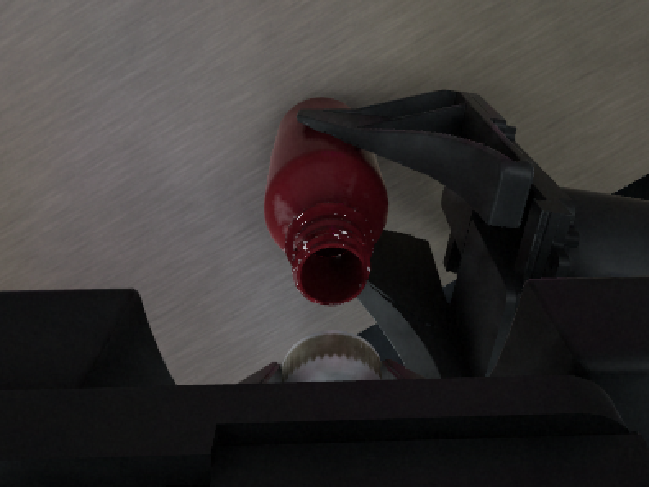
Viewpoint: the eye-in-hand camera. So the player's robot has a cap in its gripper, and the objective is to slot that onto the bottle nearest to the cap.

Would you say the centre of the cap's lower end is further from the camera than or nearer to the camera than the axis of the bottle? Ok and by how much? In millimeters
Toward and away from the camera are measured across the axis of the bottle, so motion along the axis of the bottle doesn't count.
16 mm further
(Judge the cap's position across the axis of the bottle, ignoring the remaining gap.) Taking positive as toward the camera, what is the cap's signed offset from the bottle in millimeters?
-16 mm
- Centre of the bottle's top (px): (332, 275)
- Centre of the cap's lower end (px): (331, 373)
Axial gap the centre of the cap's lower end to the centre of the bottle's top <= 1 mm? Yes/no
No
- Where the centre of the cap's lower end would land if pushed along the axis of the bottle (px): (328, 316)
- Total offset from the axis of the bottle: 16 mm
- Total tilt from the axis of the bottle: 2°
